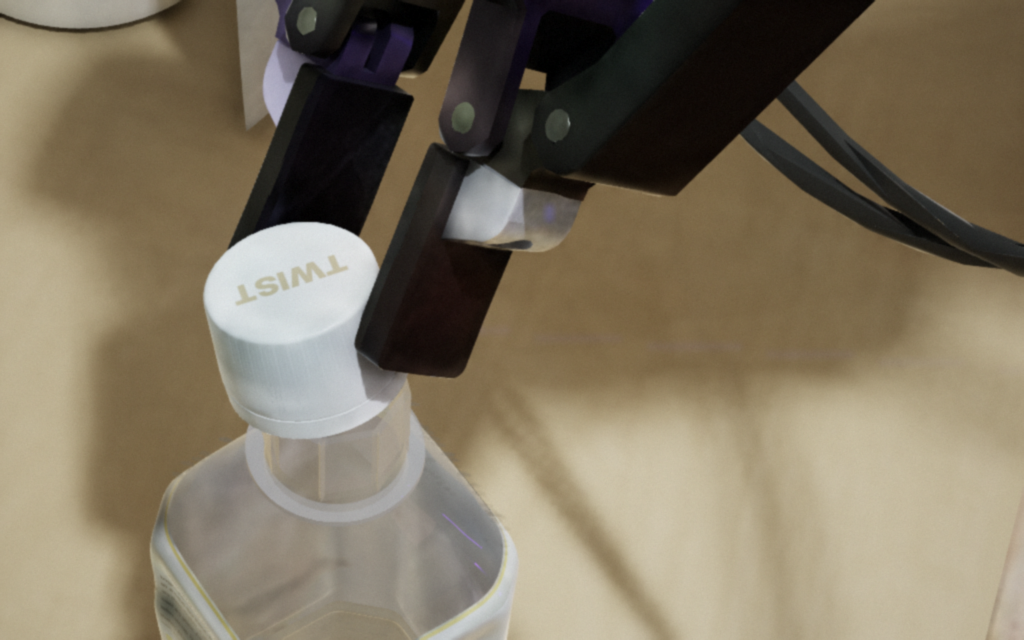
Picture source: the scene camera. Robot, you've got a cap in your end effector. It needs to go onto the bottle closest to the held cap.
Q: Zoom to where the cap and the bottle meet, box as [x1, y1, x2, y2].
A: [160, 240, 530, 610]
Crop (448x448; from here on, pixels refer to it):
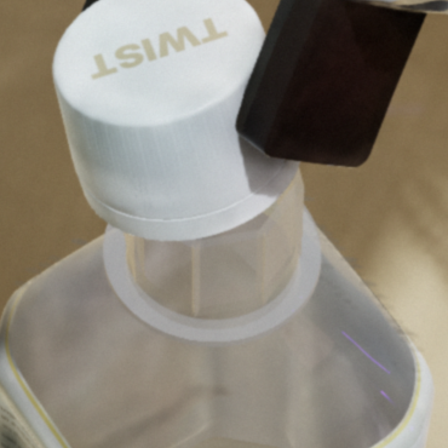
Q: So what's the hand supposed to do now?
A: Swing the cap's upper end 12° right and 10° towards the camera, pivoting on its leading end. Move the cap 0.30 cm right and 0.38 cm away from the camera. Then guide it straight on.
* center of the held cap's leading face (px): (191, 157)
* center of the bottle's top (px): (212, 172)
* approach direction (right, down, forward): [-0.06, 0.59, 0.81]
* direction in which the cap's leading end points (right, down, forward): [0.16, 0.71, 0.69]
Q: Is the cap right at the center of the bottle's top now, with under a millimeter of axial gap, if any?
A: no
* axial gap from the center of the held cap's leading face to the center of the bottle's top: 0.92 cm
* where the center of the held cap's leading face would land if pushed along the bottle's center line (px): (191, 194)
